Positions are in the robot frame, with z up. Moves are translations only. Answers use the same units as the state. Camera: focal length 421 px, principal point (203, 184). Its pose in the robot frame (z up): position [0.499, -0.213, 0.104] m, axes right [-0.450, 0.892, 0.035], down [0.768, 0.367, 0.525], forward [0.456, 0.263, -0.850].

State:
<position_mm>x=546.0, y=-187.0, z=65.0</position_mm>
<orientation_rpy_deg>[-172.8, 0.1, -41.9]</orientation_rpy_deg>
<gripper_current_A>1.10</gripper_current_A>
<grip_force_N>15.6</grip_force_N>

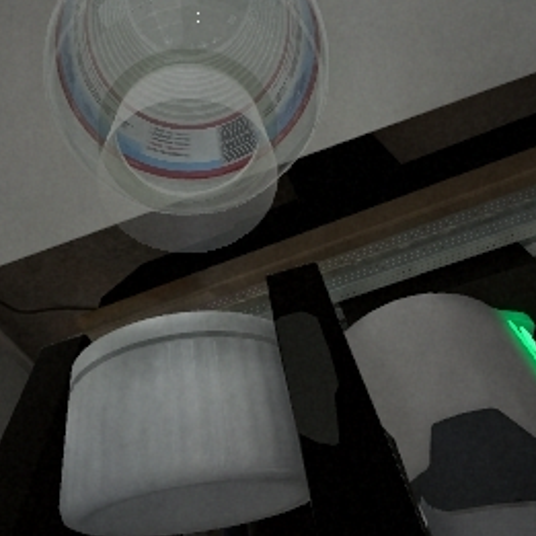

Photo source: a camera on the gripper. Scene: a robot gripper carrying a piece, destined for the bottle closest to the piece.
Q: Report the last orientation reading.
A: [-172.8, 0.1, -41.9]
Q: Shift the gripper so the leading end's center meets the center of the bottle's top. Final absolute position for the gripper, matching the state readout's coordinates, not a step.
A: x=529.9, y=-194.6, z=35.7
